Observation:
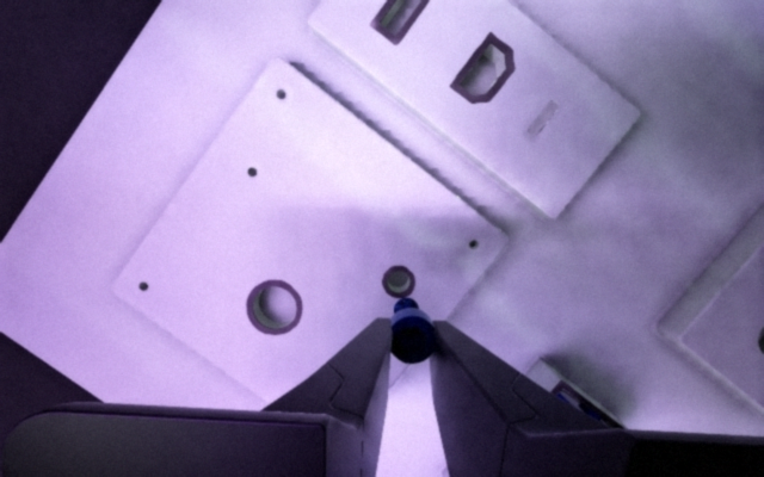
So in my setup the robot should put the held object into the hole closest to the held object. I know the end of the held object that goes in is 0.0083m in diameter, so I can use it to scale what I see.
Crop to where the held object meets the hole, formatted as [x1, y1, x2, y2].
[340, 240, 460, 360]
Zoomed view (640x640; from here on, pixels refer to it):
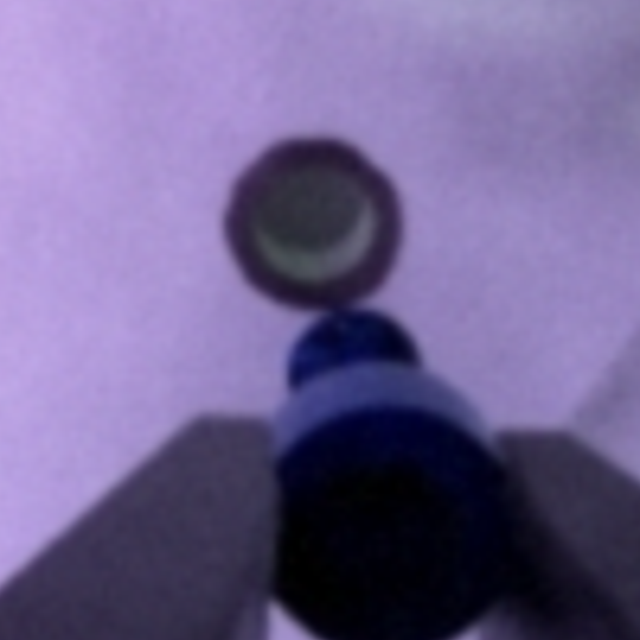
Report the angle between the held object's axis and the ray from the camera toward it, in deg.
17°
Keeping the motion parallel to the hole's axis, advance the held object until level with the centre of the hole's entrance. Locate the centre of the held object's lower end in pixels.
(335, 286)
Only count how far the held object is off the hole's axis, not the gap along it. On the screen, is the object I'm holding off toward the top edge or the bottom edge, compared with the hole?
bottom
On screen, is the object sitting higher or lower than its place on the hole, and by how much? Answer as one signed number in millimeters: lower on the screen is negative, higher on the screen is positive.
-4.5 mm
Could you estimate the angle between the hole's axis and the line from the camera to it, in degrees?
13°
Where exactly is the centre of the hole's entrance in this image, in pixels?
(313, 225)
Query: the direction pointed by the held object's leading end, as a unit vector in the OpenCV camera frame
[0.01, -0.10, 0.99]
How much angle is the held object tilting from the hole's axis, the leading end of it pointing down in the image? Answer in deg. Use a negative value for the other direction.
1
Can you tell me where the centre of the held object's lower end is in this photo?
(354, 369)
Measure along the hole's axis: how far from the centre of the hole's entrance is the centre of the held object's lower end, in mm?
Unclear when looking along the axis: probably 7 to 23 mm. A side view would help.
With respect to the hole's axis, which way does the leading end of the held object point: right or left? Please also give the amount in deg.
0°
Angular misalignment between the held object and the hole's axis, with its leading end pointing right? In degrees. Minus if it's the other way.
0
